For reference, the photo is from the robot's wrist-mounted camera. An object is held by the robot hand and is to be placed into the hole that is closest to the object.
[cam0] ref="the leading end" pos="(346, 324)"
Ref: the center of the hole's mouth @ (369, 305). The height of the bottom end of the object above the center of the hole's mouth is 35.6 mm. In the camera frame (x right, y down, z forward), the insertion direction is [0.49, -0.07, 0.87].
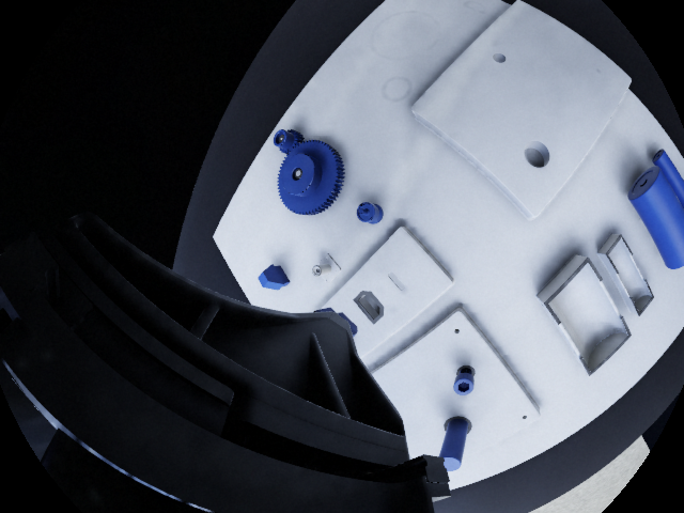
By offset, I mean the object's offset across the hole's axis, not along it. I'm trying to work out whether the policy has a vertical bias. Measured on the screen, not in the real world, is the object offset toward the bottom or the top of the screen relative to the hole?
Bottom
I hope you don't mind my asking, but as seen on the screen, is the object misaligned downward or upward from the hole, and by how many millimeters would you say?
Downward, 2.3 mm
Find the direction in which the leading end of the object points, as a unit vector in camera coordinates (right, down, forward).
[0.47, 0.06, 0.88]
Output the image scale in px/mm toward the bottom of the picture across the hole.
1.4
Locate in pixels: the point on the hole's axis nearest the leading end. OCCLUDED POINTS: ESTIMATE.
(345, 320)
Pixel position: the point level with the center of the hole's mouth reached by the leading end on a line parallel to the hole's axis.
(370, 309)
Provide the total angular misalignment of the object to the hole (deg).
7.7 deg
